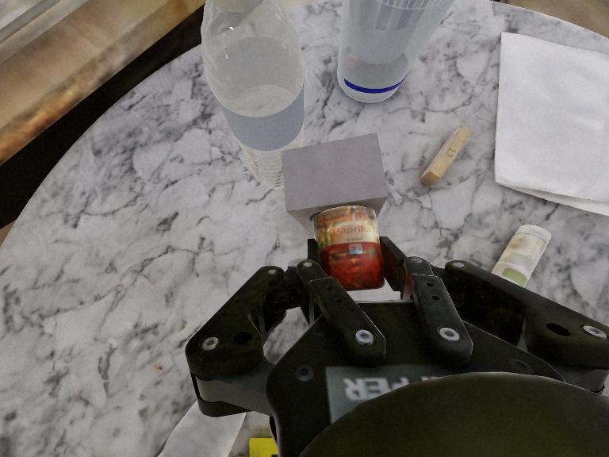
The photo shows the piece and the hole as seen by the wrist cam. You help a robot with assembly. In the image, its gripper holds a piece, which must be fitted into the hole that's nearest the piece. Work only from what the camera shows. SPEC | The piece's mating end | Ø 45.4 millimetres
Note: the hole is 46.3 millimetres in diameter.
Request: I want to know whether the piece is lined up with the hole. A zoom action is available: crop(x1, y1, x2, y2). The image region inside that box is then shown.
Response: crop(270, 170, 410, 310)
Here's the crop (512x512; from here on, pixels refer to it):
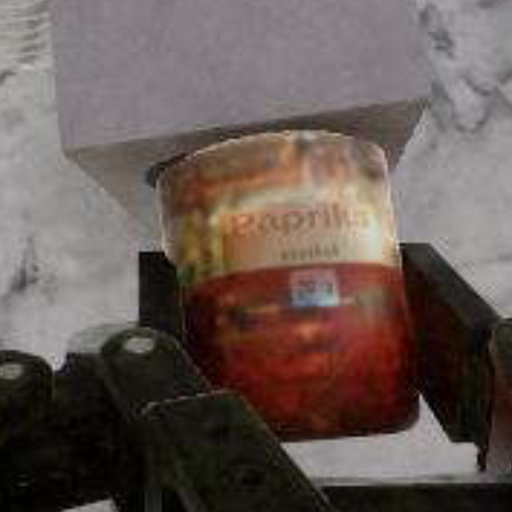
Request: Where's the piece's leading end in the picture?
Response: (267,160)
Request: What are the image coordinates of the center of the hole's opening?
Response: (250,167)
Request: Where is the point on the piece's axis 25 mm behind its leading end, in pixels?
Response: (283,282)
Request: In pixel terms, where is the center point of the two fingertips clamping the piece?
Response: (278,290)
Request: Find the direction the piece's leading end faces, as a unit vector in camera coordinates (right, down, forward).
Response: [-0.08, -0.96, 0.26]
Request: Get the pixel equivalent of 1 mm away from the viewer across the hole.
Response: 1.1
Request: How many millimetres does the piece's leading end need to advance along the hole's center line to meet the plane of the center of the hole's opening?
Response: 1.9 mm
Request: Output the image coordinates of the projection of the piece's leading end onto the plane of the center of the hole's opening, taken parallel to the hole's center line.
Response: (266,150)
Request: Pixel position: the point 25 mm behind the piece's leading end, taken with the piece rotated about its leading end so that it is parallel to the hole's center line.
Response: (283,283)
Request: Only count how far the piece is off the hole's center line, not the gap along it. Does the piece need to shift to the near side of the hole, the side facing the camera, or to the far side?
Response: far
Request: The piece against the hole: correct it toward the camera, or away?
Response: away
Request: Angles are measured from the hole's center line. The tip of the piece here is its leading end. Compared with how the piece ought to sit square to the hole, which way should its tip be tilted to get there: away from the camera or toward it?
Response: Toward it
